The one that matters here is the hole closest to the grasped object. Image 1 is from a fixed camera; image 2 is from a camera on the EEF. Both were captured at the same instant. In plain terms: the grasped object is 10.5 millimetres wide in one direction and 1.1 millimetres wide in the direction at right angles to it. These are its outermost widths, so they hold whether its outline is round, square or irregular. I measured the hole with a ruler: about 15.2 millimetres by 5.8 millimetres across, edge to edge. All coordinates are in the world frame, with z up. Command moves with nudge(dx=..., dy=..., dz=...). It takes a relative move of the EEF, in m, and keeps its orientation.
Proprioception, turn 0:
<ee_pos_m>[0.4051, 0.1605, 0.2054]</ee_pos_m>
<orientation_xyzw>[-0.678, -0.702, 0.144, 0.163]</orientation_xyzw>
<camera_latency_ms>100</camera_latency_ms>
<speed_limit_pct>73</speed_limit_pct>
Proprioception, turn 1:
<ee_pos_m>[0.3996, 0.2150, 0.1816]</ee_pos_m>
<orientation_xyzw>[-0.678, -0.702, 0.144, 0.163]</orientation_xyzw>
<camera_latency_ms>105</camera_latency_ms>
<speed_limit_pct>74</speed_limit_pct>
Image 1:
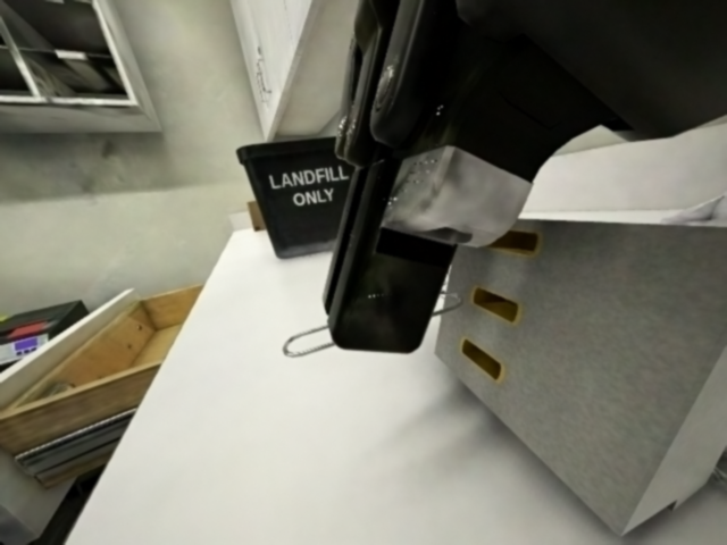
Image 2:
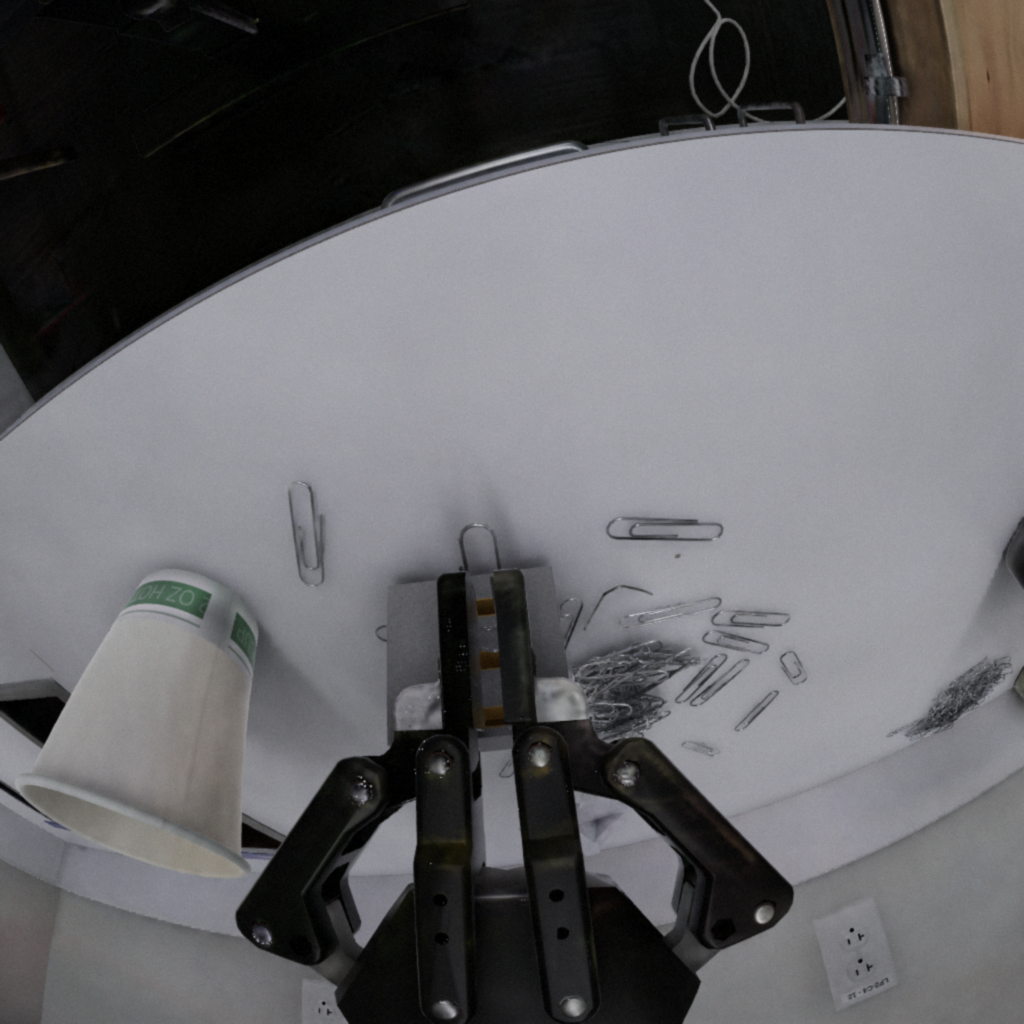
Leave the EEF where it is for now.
nudge(dx=0.0000, dy=0.0000, dz=0.0000)
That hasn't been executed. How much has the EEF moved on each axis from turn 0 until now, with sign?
[-0.0055, 0.0545, -0.0238]
